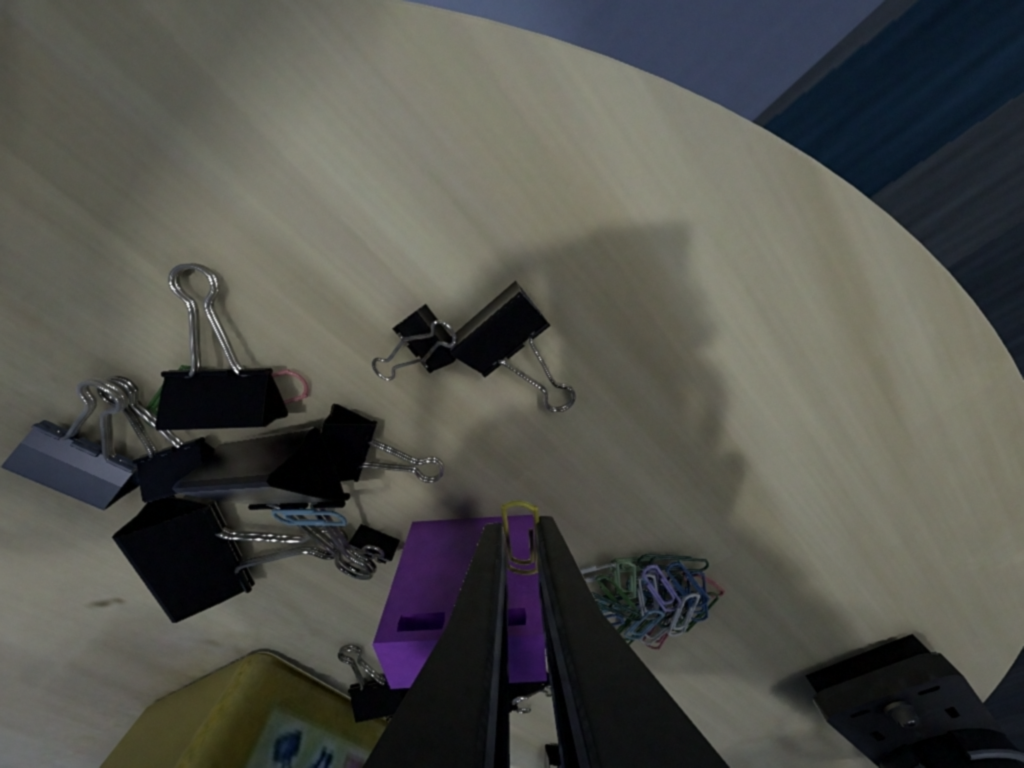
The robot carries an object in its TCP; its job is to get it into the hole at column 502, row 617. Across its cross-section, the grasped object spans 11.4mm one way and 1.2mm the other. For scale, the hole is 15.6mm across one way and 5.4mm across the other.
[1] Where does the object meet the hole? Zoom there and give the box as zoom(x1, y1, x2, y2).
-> zoom(440, 460, 640, 660)
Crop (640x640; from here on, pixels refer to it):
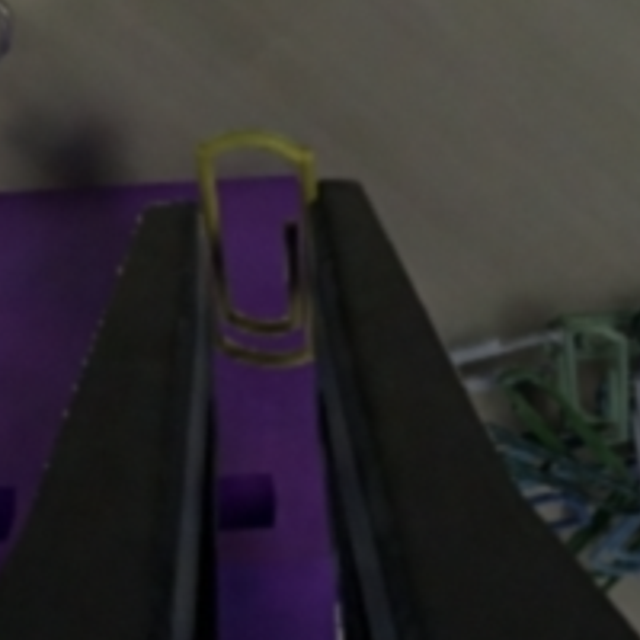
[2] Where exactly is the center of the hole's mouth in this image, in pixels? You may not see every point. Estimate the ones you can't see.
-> (201,503)
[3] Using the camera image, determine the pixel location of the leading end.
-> (265,362)
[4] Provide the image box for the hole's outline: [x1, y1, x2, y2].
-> [123, 472, 278, 535]
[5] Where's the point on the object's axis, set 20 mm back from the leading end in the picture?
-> (255,265)
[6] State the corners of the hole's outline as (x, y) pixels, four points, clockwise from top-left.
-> (127,480), (275,472), (278,527), (123,535)
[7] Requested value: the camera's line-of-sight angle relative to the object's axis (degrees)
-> 22.7
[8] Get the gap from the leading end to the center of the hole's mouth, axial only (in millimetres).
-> 12
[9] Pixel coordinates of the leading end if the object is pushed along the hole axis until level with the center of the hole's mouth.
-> (271,438)
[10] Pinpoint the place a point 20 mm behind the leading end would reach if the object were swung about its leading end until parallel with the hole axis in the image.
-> (253,222)
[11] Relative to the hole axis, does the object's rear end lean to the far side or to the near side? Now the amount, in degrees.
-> 12.9° to the near side
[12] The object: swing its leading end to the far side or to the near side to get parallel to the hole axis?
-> Near side
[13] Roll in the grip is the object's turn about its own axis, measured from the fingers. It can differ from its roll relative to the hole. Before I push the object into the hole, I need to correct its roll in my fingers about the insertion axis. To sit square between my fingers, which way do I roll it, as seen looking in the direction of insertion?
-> Counterclockwise
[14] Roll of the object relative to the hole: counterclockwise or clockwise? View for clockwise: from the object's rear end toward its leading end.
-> Clockwise
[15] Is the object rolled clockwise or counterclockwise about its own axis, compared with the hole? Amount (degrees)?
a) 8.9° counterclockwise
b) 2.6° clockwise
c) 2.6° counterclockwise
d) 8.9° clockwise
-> d
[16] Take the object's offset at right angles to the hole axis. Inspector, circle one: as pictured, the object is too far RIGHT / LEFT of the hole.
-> Right
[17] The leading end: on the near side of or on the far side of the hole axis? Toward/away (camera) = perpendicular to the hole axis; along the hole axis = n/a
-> Far side
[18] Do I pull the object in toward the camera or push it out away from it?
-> Pull it in toward the camera, 6 mm.
